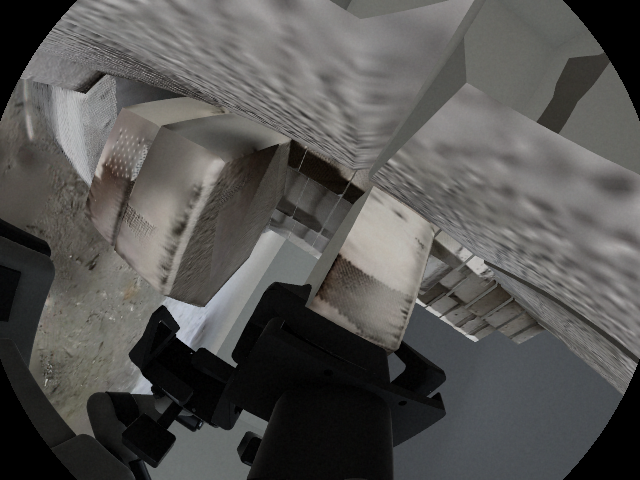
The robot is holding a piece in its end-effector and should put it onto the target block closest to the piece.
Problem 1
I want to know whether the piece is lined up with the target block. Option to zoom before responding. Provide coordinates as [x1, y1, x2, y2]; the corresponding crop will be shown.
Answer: [30, 90, 390, 450]
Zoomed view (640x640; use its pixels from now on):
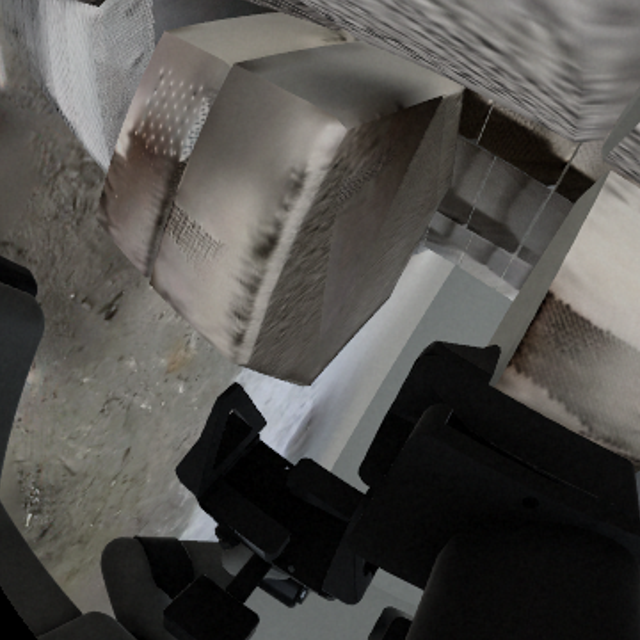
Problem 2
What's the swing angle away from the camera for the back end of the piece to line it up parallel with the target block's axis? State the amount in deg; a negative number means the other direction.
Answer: -1
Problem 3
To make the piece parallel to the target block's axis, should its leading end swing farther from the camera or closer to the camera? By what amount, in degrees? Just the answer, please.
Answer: 1° farther
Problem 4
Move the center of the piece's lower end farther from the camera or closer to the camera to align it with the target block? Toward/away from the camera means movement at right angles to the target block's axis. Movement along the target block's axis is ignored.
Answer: closer
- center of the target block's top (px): (374, 246)
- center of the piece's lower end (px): (507, 323)
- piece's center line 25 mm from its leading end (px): (541, 344)
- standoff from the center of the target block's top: 92.3 mm
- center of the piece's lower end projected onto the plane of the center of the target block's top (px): (382, 248)
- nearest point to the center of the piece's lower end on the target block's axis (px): (506, 326)
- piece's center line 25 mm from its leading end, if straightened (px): (542, 343)
